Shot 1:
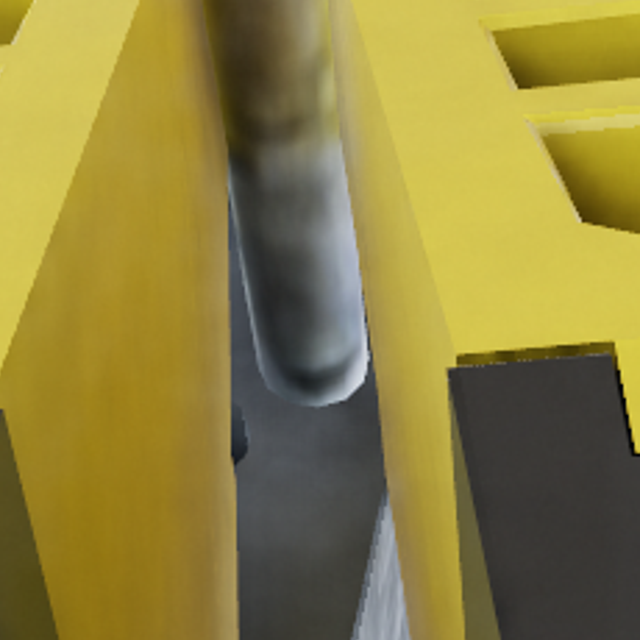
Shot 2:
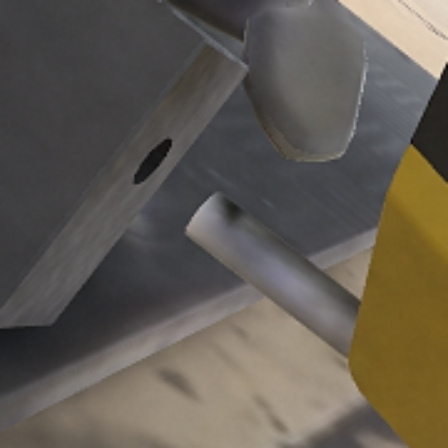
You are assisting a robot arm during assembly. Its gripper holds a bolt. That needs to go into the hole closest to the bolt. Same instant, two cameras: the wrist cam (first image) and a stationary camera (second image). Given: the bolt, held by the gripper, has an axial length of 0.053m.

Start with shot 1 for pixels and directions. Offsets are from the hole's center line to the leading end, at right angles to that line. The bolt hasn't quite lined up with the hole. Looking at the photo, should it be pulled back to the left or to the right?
It should be pulled back to the left.
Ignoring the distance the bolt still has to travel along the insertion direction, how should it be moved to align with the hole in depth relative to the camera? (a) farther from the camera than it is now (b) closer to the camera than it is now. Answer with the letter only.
a
